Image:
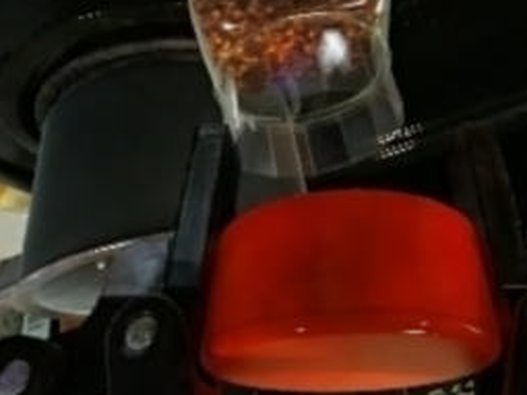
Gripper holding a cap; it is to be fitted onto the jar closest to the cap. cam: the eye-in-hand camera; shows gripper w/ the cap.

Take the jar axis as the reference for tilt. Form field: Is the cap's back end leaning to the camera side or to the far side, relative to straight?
The back end leans 10° to the camera side.
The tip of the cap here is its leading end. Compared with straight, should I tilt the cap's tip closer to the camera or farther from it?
Closer to the camera.
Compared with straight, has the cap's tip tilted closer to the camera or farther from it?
Farther from the camera.
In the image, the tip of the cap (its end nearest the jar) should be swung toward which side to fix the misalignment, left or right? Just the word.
left
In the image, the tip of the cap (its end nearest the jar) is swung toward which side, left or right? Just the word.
right
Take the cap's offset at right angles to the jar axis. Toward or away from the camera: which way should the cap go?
Away from the camera
